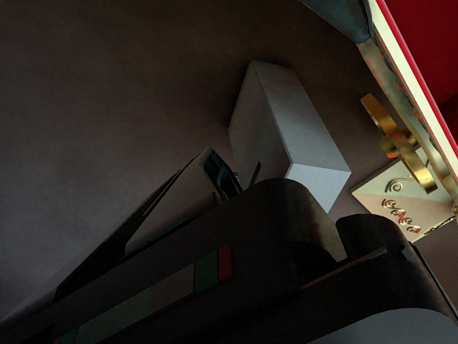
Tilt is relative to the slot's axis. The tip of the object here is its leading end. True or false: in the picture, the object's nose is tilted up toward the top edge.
True
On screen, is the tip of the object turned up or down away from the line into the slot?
up
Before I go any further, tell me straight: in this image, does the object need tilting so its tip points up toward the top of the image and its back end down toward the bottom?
No
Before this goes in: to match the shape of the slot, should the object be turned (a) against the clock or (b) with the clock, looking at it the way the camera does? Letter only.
a
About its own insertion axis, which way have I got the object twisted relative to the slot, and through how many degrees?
Clockwise, through 11.1 degrees.
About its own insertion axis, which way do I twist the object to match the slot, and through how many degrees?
Counterclockwise, through 11.1 degrees.
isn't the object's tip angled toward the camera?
no
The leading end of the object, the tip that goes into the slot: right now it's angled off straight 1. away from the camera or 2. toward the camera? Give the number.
1
